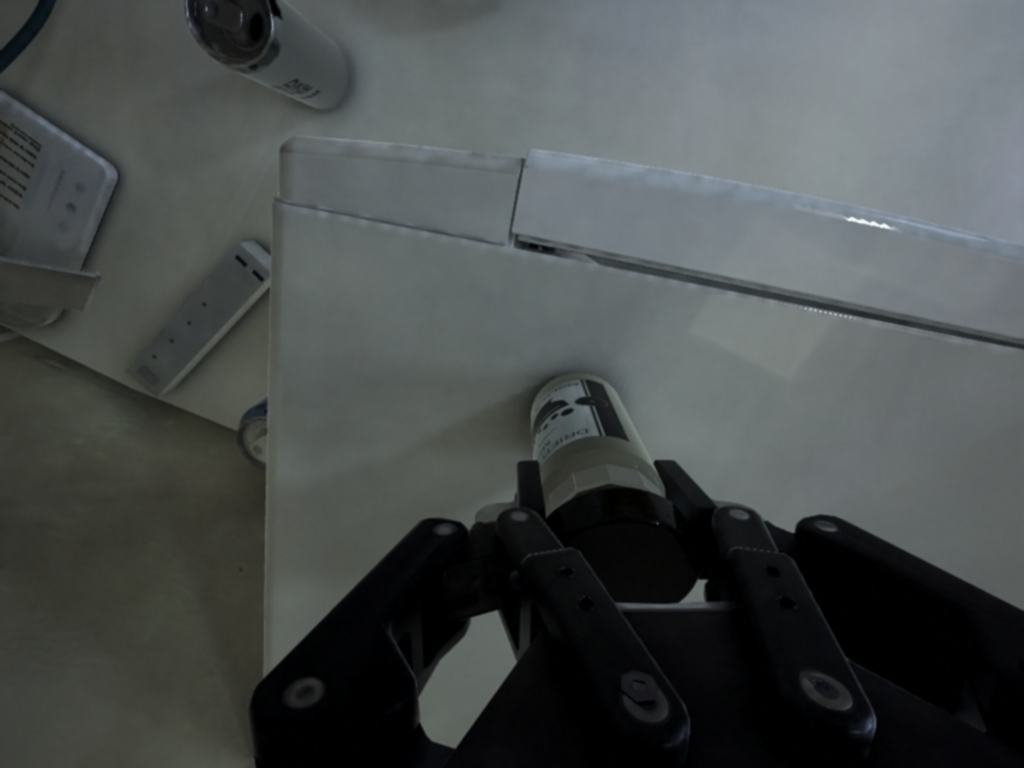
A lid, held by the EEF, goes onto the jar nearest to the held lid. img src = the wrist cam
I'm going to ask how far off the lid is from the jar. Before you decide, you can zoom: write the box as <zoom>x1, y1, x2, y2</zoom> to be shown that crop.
<zoom>510, 380, 750, 620</zoom>
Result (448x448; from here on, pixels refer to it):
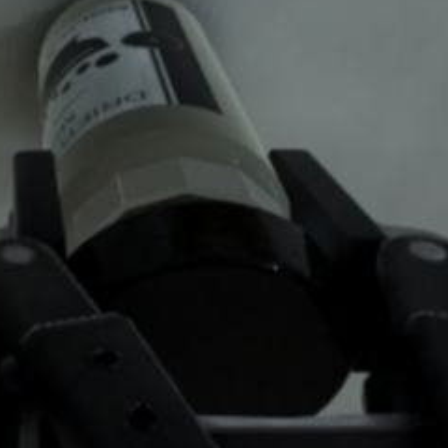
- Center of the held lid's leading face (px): [188, 304]
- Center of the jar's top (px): [184, 289]
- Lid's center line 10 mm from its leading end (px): [201, 359]
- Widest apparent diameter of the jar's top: 239 px
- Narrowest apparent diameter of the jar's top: 193 px
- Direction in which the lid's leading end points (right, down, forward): [-0.01, -0.52, 0.85]
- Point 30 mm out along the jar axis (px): [225, 438]
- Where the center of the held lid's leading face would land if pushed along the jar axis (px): [183, 287]
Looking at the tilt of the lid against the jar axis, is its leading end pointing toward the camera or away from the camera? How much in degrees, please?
Toward, 10°
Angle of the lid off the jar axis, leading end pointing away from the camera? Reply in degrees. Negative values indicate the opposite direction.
-10
